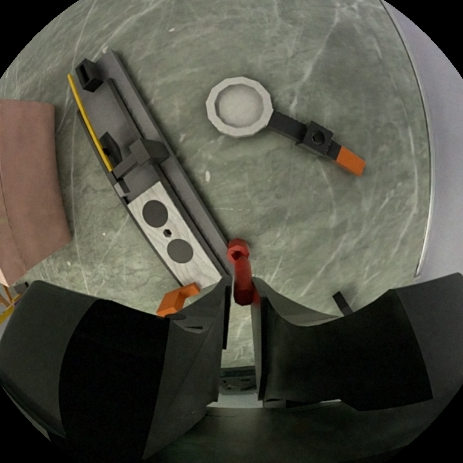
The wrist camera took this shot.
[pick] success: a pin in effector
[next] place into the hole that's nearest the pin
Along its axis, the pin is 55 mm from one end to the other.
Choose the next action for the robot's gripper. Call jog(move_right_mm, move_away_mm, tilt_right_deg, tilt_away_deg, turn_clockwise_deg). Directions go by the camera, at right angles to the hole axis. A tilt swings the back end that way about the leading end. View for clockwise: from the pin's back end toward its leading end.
jog(-3.8, -1.7, 0, 4, 0)
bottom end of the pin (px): (242, 257)
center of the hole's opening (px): (238, 255)
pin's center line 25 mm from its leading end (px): (243, 272)
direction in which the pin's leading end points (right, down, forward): [0.03, -0.29, 0.96]
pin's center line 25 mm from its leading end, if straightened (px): (243, 274)
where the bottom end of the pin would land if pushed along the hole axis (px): (242, 257)
